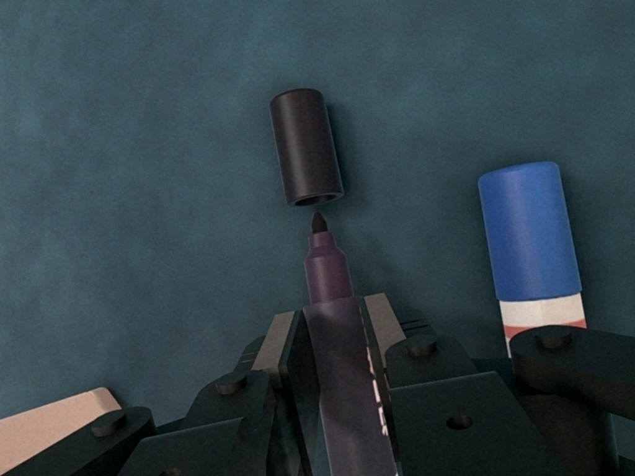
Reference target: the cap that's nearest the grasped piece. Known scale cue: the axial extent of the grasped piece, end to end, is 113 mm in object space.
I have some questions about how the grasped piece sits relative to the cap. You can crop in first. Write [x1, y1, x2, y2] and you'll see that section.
[220, 160, 420, 360]
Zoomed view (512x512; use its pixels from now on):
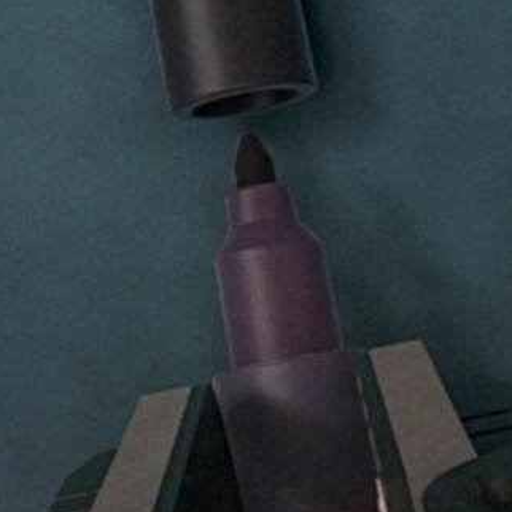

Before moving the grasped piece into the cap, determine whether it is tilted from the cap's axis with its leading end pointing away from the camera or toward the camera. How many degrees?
Away, 5 deg

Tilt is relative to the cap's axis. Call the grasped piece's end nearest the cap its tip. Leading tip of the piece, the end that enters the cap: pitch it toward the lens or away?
Toward the lens

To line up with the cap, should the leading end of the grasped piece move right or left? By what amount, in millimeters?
Right, 0.3 mm

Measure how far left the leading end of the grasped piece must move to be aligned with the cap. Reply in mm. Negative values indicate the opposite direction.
-0.3

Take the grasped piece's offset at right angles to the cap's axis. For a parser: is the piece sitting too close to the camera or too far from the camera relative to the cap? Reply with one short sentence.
It is too close to the camera.

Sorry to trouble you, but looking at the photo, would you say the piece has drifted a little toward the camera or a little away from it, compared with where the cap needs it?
toward

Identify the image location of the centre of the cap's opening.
[244, 103]

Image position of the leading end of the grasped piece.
[247, 134]

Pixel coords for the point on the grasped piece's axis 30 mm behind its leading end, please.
[296, 404]

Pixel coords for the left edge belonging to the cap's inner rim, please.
[191, 113]

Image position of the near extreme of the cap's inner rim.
[242, 93]

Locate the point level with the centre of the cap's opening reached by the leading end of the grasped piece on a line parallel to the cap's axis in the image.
[238, 91]
